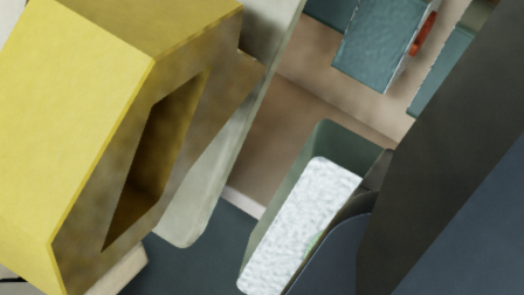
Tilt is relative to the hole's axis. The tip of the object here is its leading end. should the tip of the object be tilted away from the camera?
yes
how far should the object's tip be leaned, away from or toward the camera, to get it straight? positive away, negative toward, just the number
+13°
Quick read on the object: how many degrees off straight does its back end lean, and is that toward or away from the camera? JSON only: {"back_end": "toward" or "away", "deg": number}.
{"back_end": "away", "deg": 13}
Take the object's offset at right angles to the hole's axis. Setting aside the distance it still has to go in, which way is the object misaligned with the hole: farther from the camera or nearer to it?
Farther
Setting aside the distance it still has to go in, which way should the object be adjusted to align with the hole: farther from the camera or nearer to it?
Nearer
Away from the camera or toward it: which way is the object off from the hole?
away
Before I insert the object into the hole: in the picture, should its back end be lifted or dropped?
Dropped
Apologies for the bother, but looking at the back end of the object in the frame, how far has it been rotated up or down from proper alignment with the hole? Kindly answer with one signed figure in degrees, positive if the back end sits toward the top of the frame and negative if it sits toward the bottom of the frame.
+4°
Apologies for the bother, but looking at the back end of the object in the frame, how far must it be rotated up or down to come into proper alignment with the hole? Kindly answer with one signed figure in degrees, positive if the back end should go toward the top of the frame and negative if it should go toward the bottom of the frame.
-4°
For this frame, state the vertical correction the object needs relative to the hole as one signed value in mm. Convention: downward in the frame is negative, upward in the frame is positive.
-6.1 mm
